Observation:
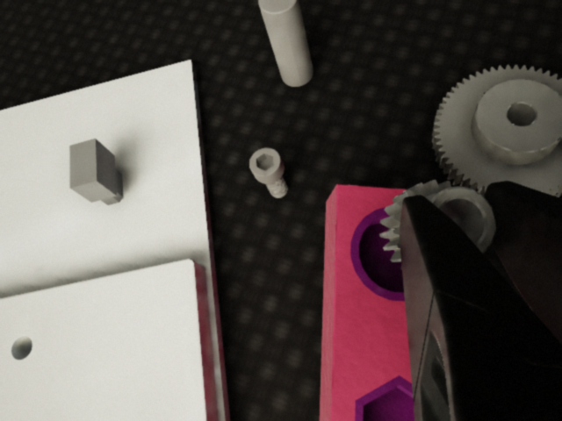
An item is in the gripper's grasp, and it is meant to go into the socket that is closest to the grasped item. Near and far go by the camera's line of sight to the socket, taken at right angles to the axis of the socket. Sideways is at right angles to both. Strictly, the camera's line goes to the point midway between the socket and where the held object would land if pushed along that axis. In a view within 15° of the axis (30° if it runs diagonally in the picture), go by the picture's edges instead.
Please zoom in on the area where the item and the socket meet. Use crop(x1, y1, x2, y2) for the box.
crop(310, 120, 540, 350)
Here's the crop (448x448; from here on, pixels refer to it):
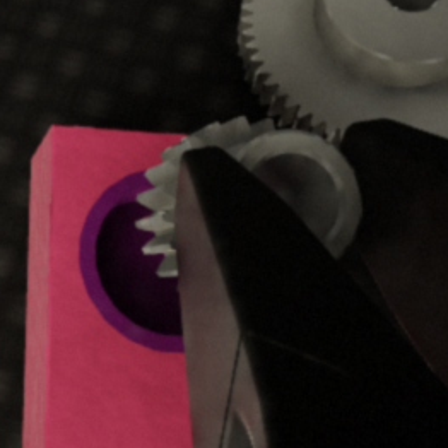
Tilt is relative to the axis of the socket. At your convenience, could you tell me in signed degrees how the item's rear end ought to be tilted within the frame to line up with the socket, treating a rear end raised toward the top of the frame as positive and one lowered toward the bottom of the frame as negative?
+7°
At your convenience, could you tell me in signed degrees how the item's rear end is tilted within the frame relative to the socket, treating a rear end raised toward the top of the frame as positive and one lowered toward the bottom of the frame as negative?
-7°
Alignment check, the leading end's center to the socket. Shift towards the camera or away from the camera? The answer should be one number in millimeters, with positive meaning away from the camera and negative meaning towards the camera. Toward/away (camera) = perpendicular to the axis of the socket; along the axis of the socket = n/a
3.5
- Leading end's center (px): (219, 217)
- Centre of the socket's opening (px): (171, 257)
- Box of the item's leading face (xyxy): [135, 132, 302, 304]
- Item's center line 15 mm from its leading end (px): (272, 205)
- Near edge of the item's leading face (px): (146, 257)
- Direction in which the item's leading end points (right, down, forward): [-0.09, 0.14, 0.99]
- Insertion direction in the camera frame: [-0.07, 0.26, 0.96]
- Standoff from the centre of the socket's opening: 32.0 mm
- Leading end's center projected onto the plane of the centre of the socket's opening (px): (148, 259)
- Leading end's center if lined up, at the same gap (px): (248, 216)
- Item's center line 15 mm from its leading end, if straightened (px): (268, 189)
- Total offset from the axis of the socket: 3.8 mm
